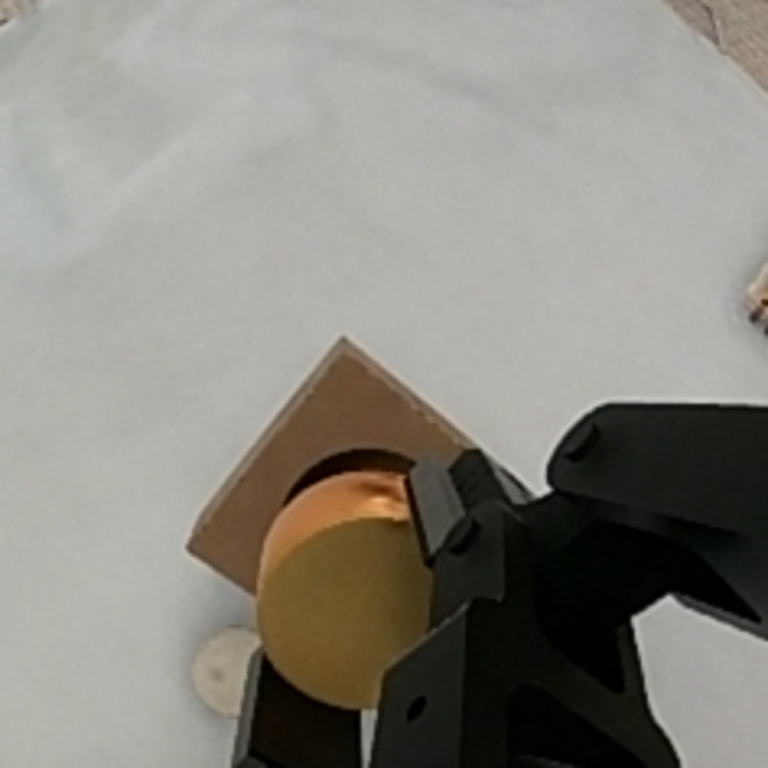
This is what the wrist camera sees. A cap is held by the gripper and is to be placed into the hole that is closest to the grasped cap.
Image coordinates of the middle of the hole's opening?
(366, 531)
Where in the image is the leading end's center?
(367, 571)
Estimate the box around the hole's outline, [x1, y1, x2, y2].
[279, 448, 452, 607]
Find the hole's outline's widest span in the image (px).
173 px
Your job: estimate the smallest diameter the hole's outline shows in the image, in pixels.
158 px
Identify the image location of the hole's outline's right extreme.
(452, 521)
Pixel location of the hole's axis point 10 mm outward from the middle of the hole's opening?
(368, 549)
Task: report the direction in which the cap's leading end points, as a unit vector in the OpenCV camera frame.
[-0.09, -0.44, 0.89]
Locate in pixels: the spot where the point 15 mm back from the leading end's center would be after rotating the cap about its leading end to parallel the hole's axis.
(372, 609)
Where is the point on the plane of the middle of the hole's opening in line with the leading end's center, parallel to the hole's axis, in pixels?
(360, 503)
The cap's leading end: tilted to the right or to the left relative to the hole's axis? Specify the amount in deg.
0°
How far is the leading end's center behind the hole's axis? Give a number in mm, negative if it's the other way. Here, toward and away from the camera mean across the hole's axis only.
-7.3
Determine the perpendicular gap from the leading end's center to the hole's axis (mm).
7.3 mm
